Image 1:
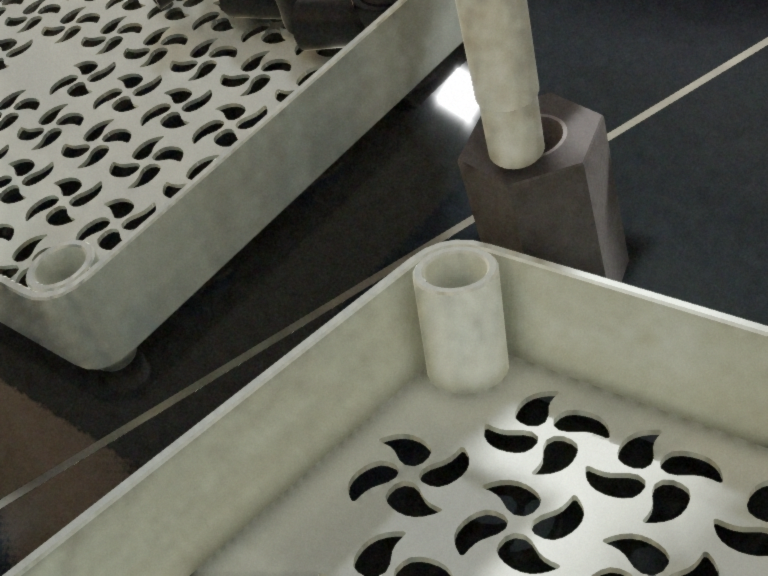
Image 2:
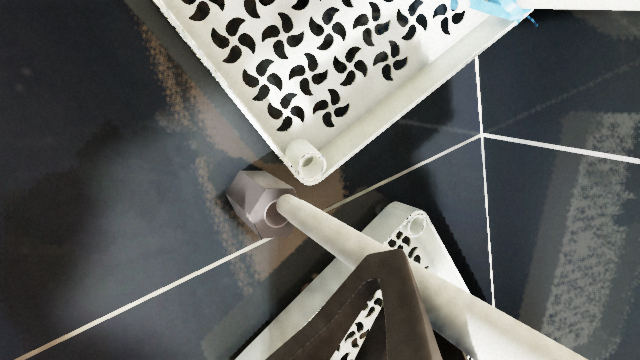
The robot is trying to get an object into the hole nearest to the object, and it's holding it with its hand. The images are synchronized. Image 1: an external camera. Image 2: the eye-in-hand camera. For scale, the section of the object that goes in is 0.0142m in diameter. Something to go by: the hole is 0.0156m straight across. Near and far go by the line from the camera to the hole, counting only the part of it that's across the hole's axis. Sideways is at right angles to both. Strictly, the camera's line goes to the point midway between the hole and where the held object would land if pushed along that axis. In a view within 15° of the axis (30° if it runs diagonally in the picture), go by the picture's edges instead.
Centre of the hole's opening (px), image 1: (529, 136)
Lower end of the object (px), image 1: (517, 153)
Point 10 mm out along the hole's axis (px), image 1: (521, 101)
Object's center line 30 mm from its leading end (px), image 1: (498, 43)
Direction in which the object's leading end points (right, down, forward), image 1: [0.21, 0.69, 0.69]
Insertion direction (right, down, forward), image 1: [0.27, 0.71, 0.66]
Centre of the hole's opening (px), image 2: (278, 213)
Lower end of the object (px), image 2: (285, 204)
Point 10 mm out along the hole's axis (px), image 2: (285, 218)
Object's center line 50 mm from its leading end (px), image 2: (325, 229)
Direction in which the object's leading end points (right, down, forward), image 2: [-0.45, -0.19, 0.87]
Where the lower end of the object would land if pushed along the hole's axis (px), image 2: (285, 203)
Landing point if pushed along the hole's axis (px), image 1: (517, 155)
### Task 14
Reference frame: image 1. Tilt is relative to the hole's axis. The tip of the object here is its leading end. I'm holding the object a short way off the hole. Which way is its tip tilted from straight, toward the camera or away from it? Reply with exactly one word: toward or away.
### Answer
away
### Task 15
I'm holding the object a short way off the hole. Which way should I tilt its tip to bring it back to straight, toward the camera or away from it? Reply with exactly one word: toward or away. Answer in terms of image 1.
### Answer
toward
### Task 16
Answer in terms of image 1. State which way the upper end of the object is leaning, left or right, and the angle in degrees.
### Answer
Right, 3.1 degrees
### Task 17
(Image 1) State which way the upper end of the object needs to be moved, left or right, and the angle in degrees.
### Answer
Left, 3.1 degrees
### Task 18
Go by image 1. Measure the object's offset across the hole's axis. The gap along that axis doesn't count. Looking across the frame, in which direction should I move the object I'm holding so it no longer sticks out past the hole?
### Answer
To the right.
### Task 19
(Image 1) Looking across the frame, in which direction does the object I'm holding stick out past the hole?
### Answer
To the left.
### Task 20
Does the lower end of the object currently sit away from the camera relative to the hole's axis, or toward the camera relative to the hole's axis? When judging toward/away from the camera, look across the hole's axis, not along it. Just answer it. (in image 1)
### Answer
Toward
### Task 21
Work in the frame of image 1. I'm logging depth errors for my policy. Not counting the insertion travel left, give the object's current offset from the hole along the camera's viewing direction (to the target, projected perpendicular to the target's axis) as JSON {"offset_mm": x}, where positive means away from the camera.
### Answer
{"offset_mm": -6.1}
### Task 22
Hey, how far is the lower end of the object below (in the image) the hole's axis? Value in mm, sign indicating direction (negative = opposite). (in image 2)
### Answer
-7.1
